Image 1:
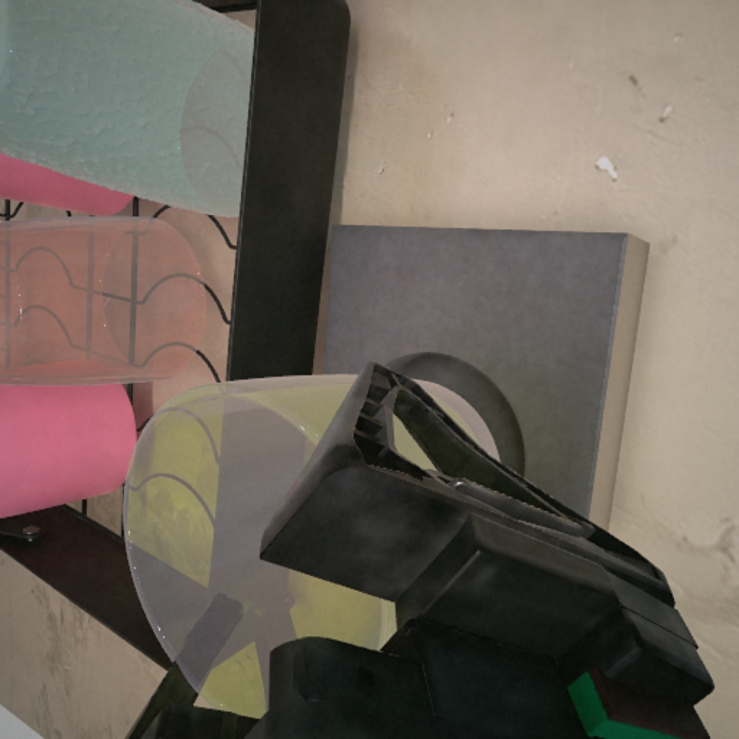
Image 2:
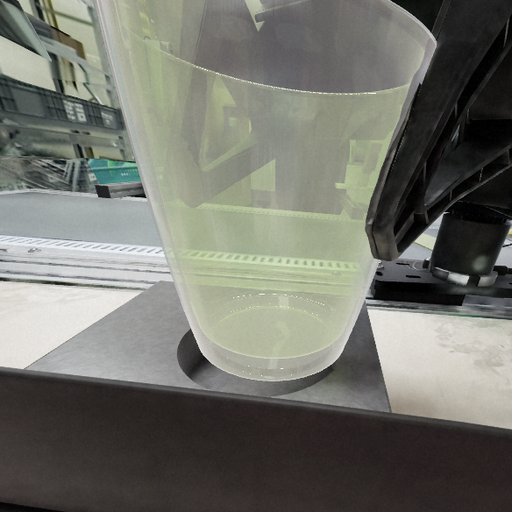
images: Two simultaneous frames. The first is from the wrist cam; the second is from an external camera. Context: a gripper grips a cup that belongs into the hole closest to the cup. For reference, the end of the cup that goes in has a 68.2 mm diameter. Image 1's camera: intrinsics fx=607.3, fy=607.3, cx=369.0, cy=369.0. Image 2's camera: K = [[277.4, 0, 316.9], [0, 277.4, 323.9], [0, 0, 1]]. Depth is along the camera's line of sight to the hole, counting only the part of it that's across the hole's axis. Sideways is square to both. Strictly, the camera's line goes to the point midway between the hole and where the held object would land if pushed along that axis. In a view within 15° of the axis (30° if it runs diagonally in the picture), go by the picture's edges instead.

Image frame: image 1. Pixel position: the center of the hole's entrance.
[429, 449]

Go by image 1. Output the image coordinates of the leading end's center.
[420, 464]

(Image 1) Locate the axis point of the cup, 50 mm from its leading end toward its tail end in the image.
[339, 508]

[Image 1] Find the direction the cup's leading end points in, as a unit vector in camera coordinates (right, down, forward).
[0.54, -0.12, 0.84]

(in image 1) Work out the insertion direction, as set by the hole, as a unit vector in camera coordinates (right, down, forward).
[0.54, -0.10, 0.84]

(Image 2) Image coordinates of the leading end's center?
[274, 336]

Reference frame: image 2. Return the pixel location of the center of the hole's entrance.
[263, 340]

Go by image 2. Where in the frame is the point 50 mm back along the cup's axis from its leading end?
[278, 214]

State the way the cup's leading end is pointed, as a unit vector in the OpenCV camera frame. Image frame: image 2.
[-0.11, 0.87, 0.49]

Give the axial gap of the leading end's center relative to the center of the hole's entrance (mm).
3.8 mm

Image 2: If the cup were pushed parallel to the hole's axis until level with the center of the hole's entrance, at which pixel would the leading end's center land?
[274, 343]

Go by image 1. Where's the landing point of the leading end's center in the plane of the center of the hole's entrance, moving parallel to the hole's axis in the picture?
[425, 461]

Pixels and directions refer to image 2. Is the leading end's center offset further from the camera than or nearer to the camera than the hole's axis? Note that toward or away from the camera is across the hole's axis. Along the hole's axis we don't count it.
nearer

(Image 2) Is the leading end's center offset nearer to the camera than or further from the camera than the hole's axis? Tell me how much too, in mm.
nearer, 2.2 mm

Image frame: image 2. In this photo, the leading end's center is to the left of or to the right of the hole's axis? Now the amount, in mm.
right, 4.6 mm

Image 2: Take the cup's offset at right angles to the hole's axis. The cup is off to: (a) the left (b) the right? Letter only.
b

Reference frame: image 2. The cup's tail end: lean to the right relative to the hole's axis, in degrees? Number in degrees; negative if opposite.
1

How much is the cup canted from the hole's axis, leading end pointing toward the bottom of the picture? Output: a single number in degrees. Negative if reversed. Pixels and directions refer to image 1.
-1

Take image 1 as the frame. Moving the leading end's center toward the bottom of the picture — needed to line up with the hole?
no

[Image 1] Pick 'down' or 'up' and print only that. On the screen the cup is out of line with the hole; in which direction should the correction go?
up
